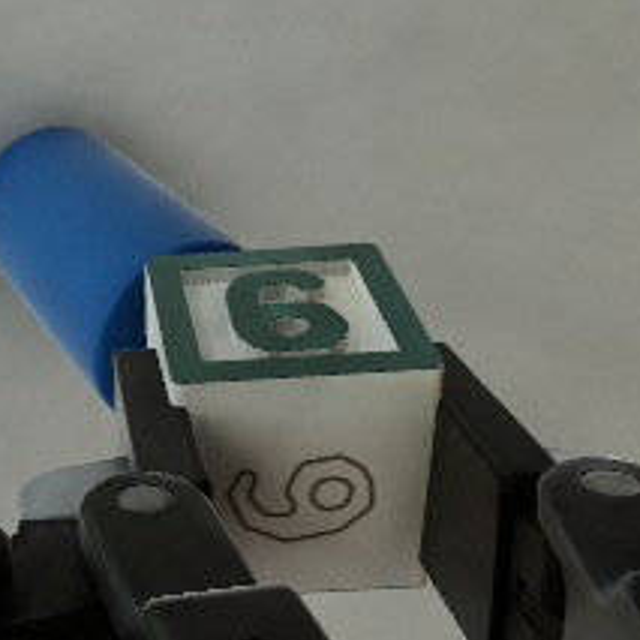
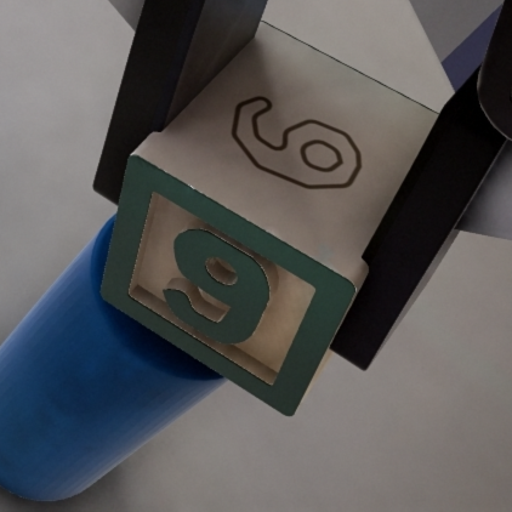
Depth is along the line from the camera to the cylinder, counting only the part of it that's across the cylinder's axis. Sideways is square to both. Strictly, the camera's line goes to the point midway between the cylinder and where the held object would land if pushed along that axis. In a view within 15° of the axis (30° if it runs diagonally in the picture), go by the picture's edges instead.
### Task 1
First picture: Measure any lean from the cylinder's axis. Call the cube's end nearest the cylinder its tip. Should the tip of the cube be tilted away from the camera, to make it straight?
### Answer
No
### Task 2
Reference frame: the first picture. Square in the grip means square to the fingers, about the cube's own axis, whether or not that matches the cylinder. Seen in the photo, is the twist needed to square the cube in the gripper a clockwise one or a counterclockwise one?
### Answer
It's a clockwise twist.
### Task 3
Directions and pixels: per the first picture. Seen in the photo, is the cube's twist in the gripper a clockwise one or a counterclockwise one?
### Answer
It's a counterclockwise twist.
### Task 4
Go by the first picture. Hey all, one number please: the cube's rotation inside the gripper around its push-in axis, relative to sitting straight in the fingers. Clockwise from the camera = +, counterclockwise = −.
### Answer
-2°
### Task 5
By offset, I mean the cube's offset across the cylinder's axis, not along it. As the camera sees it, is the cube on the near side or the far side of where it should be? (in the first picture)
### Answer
the far side
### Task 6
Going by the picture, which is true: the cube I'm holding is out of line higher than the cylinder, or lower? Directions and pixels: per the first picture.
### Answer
higher
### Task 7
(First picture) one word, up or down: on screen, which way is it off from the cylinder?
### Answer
up
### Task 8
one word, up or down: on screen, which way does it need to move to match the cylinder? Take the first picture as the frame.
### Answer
down
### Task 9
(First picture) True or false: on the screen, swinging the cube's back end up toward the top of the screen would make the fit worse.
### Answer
False
